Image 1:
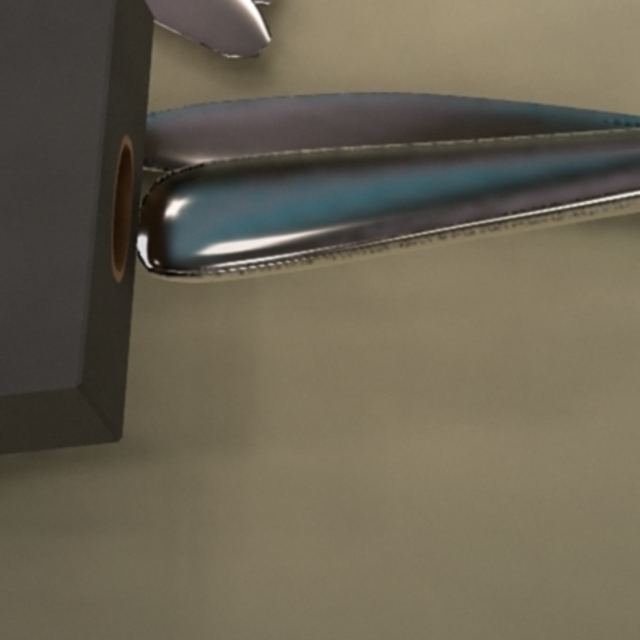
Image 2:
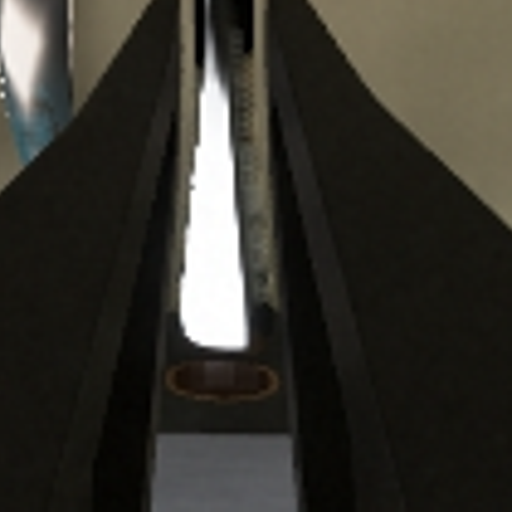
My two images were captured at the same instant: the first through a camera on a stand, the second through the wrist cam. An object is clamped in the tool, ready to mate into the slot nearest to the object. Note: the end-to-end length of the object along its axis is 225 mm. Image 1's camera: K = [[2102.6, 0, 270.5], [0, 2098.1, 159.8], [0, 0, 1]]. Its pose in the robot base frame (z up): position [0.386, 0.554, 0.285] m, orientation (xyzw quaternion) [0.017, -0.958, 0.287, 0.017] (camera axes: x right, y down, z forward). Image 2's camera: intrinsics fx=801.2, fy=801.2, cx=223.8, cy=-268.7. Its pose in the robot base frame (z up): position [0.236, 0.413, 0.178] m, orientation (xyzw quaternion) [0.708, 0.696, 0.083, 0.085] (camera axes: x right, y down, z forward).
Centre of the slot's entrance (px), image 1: (122, 207)
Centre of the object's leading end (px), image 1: (140, 228)
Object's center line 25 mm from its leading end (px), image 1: (325, 206)
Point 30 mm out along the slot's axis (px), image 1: (347, 176)
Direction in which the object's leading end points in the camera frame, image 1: [-0.96, 0.12, 0.25]
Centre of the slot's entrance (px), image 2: (221, 380)
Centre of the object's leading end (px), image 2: (225, 351)
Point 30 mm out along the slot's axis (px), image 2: (218, 310)
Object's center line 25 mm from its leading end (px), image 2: (224, 291)
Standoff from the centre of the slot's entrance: 0.9 mm
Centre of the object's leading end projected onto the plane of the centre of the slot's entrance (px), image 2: (225, 353)
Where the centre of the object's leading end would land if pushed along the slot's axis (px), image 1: (133, 229)
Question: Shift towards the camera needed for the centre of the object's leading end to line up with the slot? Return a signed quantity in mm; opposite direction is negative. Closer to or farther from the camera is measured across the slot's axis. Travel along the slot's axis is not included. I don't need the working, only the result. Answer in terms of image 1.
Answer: 3.3
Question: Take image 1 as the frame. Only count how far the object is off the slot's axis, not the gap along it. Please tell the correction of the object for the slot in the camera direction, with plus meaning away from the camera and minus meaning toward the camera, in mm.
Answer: -3.3 mm
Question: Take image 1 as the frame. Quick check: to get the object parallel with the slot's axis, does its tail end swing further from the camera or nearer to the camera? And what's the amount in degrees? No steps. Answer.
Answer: 0°
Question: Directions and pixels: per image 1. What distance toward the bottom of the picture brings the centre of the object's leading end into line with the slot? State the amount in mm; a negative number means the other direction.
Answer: -3.0
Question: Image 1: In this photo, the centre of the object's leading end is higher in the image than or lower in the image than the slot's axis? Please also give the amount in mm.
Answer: 3.0 mm lower
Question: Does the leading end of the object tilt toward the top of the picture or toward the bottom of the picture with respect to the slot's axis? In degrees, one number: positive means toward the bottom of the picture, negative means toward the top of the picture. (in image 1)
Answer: -1
